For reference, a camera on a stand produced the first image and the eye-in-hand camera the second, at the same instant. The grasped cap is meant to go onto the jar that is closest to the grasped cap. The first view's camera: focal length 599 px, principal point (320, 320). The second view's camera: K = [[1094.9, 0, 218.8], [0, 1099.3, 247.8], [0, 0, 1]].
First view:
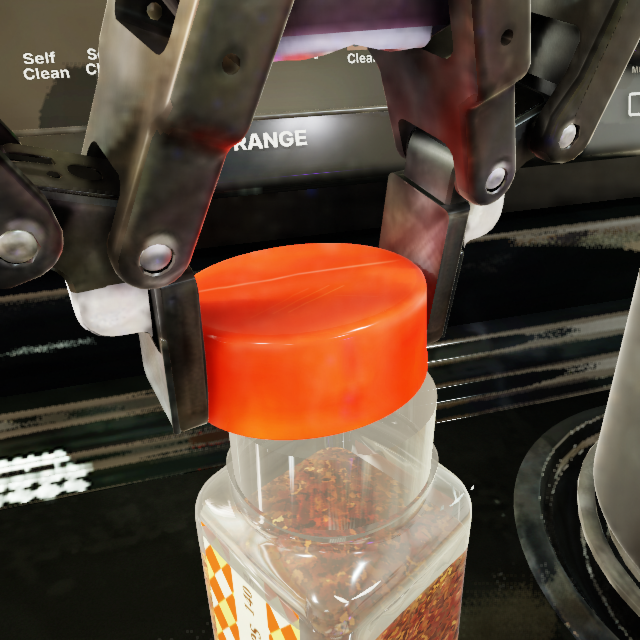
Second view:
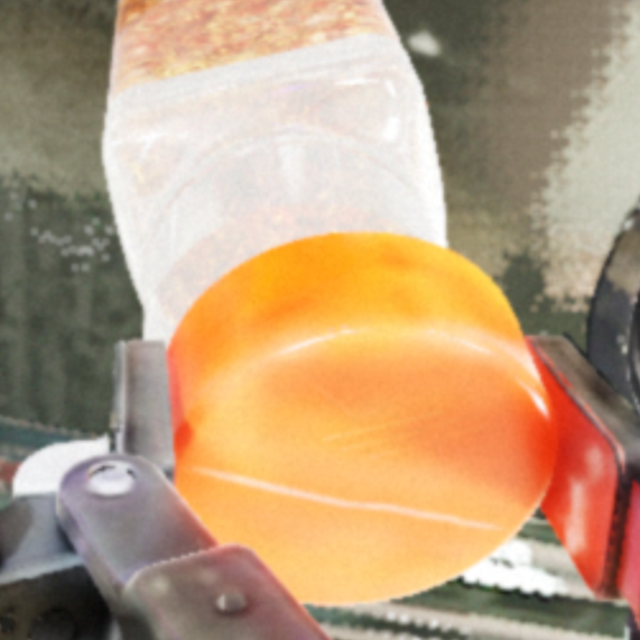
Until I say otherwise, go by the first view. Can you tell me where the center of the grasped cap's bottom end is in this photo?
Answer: (306, 369)
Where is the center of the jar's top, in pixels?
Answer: (330, 388)
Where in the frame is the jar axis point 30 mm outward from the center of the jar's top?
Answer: (327, 272)
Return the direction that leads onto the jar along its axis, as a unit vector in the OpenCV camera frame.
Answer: [0.03, 0.89, 0.46]
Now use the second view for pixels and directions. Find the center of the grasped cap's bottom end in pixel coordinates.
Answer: (339, 377)
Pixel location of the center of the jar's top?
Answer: (302, 343)
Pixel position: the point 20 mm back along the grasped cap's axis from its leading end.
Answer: (361, 474)
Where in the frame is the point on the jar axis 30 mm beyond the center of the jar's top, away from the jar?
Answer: (325, 477)
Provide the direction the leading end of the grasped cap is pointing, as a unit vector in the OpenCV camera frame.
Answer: [-0.07, -0.58, 0.81]
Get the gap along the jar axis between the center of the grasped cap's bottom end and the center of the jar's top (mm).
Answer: 6.1 mm
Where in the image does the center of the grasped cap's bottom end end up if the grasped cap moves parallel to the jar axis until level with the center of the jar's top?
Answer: (334, 353)
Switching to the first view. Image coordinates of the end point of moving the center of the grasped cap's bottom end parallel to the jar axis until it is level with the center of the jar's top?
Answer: (307, 391)
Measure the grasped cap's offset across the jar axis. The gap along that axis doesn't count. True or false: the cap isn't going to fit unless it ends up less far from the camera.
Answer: False
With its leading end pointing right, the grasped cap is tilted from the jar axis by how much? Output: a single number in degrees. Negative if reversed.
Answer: 3
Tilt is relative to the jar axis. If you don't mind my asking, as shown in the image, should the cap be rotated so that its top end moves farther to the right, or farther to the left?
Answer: Its top end should move 3° farther to the right.
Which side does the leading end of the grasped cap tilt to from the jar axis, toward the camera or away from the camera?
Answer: Toward
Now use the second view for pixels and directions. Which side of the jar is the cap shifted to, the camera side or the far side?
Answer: The far side, 3.1 mm.
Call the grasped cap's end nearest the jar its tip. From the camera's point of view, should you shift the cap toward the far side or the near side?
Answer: The near side
